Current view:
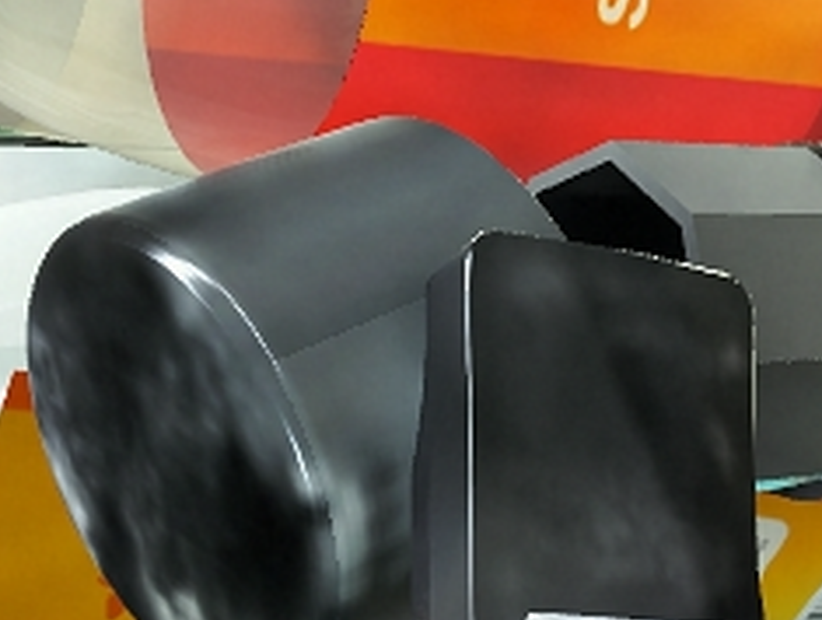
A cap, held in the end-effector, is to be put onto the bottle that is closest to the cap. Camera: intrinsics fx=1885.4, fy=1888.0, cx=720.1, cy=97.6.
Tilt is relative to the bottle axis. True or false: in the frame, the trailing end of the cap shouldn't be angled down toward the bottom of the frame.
True
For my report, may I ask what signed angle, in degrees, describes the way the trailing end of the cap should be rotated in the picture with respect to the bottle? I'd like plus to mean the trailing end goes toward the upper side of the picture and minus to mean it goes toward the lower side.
+18°
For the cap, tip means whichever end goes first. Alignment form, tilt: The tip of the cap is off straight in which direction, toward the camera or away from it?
The tip is off straight by 4° away from the camera.
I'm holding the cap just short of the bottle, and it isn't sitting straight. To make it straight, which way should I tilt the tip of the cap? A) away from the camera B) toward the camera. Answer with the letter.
B
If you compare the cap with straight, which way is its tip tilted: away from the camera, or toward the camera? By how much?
Away from the camera, 4 degrees
